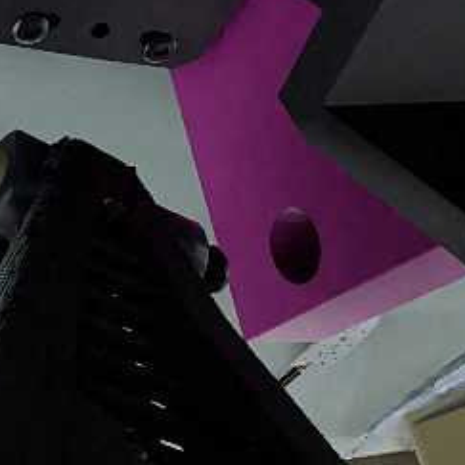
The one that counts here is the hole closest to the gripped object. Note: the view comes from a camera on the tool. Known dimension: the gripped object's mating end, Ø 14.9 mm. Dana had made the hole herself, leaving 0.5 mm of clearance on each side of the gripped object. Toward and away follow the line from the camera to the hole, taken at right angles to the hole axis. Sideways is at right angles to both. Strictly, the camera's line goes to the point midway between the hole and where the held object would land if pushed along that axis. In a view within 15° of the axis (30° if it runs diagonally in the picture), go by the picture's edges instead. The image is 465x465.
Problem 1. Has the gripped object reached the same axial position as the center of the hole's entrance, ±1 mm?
no
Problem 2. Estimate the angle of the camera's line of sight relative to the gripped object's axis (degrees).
52°
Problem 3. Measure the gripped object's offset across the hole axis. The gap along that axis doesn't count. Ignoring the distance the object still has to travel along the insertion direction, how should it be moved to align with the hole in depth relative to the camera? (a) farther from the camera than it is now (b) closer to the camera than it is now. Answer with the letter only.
a
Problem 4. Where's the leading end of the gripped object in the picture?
(217, 273)
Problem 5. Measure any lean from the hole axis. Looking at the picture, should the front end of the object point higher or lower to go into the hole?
higher
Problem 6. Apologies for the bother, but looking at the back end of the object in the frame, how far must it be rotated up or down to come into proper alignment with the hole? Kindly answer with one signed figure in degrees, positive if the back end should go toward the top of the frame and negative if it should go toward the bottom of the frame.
-16°
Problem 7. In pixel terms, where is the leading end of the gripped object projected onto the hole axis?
(192, 239)
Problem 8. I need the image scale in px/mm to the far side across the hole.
3.2
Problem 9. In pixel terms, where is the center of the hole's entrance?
(294, 245)
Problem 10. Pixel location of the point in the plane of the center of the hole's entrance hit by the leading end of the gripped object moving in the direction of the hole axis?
(322, 277)
